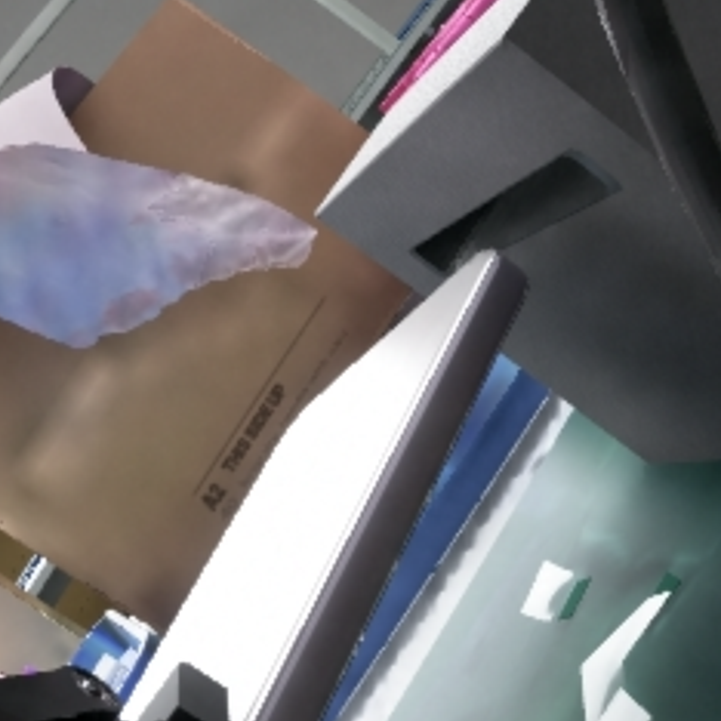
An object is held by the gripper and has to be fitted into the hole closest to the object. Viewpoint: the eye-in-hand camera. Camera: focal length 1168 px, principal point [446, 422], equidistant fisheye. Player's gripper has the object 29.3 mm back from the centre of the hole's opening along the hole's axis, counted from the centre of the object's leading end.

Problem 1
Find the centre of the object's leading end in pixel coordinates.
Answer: [404, 348]
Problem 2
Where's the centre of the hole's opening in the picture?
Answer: [497, 224]
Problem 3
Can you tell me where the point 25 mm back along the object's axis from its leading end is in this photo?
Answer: [349, 447]
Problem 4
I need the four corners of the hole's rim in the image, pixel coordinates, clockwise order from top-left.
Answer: [411, 249], [566, 152], [614, 191], [447, 276]
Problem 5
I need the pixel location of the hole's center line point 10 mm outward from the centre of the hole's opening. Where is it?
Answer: [470, 266]
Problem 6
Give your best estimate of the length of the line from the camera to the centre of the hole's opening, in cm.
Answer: 22.0 cm
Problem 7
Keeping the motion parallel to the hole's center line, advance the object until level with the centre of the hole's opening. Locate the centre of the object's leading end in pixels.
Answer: [485, 223]
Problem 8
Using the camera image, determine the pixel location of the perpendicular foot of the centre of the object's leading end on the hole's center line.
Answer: [415, 350]
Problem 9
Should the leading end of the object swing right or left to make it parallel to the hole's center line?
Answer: Right
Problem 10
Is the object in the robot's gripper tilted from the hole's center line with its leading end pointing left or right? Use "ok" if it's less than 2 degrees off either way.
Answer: Left
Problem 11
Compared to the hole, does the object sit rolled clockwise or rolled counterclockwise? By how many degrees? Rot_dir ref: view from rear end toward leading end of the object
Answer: 0 degrees
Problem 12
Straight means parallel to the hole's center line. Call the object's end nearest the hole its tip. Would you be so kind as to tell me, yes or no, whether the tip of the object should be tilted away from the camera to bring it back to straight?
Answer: No
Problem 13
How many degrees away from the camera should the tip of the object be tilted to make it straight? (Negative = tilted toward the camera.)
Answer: -25°
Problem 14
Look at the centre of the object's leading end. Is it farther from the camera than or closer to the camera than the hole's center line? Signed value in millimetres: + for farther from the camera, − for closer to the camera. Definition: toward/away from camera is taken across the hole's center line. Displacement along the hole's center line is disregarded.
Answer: 2.7
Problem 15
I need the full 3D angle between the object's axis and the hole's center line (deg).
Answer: 25
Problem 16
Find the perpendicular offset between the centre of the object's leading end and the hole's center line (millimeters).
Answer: 3.4
